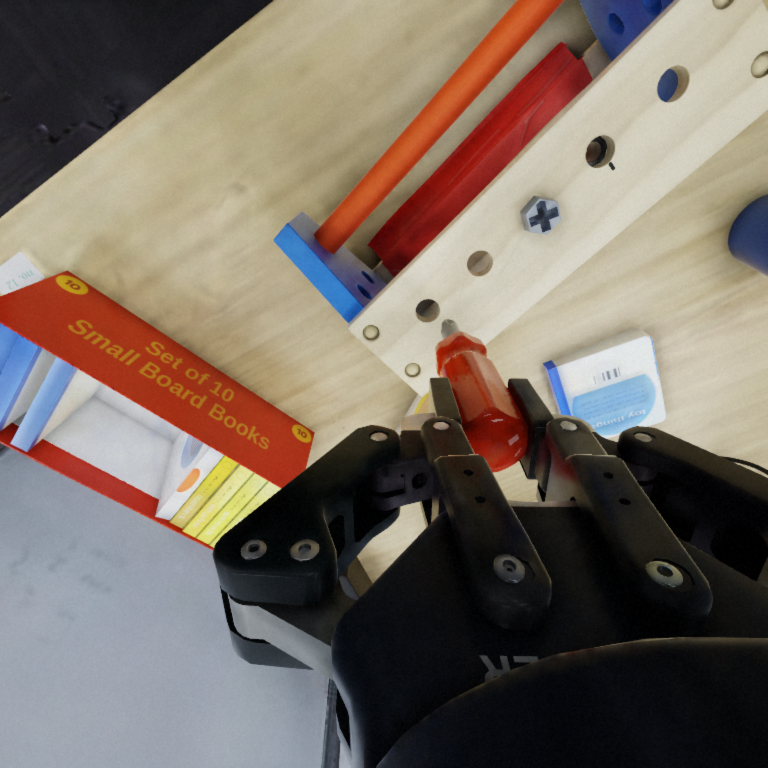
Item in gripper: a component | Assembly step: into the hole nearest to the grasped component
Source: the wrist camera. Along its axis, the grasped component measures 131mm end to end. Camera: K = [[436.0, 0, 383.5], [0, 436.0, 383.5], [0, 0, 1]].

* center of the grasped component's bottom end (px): (446, 322)
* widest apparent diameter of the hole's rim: 24 px
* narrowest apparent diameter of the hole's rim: 23 px
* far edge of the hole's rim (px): (431, 321)
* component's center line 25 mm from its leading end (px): (451, 336)
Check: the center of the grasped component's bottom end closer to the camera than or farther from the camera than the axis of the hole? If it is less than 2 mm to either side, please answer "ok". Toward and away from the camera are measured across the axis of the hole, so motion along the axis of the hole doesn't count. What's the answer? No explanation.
farther
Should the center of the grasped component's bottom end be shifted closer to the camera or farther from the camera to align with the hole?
closer
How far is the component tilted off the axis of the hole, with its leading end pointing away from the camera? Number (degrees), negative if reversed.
3
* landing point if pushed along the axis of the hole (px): (444, 316)
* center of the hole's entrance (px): (427, 311)
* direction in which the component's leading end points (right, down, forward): [0.01, -0.44, 0.90]
